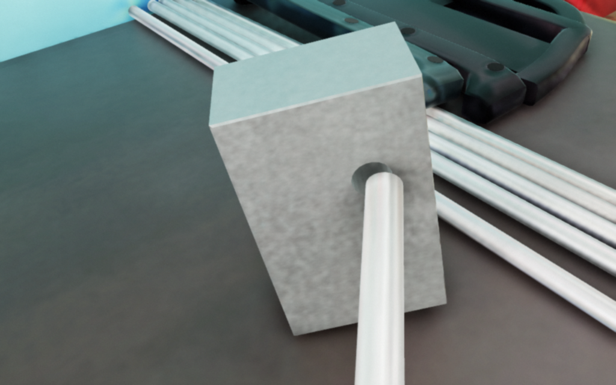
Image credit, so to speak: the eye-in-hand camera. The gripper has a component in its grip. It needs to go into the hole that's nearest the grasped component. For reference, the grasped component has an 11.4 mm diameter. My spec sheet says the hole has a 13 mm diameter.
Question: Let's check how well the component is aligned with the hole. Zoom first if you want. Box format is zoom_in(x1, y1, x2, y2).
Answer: zoom_in(300, 130, 470, 300)
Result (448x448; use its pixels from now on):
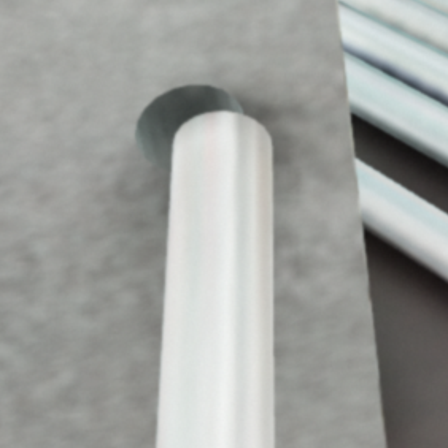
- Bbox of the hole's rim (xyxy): [135, 84, 244, 171]
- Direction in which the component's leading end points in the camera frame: [0.11, -0.73, 0.68]
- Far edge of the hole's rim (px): (202, 169)
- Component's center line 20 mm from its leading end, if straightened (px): (257, 260)
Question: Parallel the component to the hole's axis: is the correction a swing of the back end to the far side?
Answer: No
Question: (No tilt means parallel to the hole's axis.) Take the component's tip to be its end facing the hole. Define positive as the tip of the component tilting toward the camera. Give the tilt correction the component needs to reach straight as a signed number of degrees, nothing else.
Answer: -4.3
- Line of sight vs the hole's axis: 39.3°
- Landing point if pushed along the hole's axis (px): (216, 126)
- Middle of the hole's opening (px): (189, 129)
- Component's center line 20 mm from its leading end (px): (219, 277)
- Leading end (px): (222, 145)
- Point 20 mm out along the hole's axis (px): (221, 240)
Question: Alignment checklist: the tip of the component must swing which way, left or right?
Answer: left
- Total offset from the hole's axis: 3 mm
